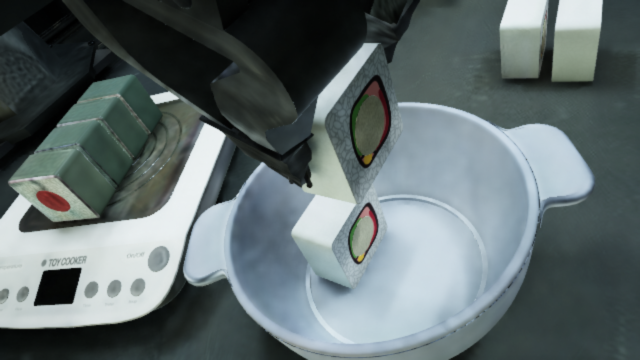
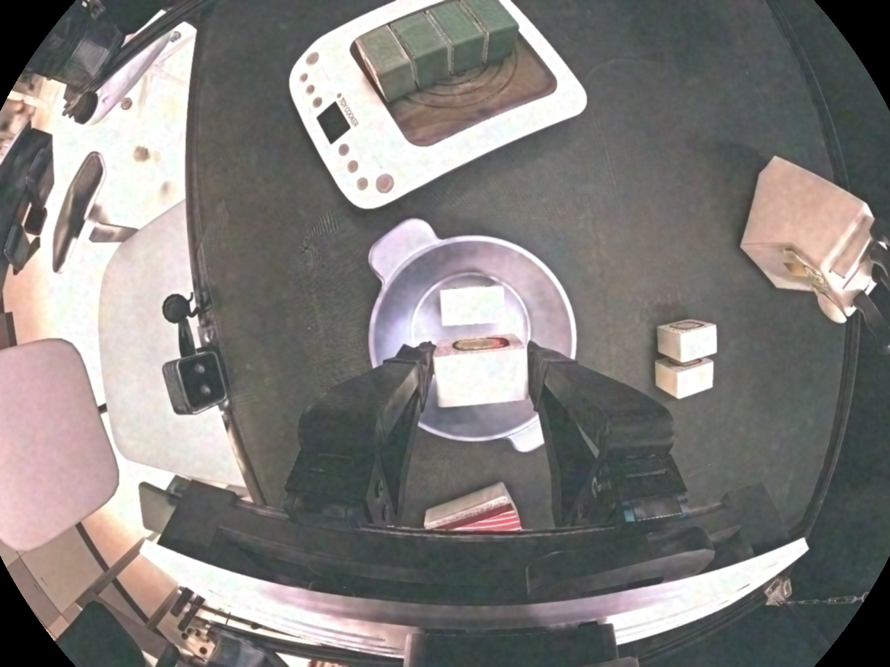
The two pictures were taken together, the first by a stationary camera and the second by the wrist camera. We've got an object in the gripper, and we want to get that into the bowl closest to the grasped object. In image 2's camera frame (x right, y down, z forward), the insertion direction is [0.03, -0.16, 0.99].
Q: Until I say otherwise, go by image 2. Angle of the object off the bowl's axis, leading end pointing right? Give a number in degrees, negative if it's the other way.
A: 0

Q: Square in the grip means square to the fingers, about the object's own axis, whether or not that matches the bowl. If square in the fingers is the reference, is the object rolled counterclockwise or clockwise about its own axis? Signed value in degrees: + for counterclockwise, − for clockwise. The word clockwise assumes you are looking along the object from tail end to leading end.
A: +6

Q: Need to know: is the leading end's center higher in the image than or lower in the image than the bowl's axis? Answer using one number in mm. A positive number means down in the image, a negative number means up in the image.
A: +2.2

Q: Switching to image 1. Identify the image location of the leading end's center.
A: (356, 161)

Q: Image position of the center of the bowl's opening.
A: (365, 199)

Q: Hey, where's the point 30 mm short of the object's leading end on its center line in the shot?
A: (331, 92)

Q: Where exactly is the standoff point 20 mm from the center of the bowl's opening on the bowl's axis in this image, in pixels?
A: (351, 163)

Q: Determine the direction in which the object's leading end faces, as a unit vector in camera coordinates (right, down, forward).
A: [0.31, 0.66, 0.68]

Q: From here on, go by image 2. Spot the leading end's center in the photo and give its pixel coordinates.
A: (478, 357)

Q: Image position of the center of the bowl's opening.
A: (475, 344)

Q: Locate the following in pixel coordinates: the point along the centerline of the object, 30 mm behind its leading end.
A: (482, 374)

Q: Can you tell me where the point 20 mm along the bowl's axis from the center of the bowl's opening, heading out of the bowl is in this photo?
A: (477, 352)

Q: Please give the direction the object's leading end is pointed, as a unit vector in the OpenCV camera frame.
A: [0.03, -0.16, 0.99]

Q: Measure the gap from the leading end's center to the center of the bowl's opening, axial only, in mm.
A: 21.4 mm

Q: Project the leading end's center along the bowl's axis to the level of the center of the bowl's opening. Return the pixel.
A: (475, 348)

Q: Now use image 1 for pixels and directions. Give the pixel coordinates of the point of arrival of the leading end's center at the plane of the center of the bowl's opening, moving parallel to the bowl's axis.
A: (370, 200)

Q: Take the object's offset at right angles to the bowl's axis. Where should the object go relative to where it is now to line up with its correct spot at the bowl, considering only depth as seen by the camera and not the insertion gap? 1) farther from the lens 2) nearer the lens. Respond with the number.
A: 1
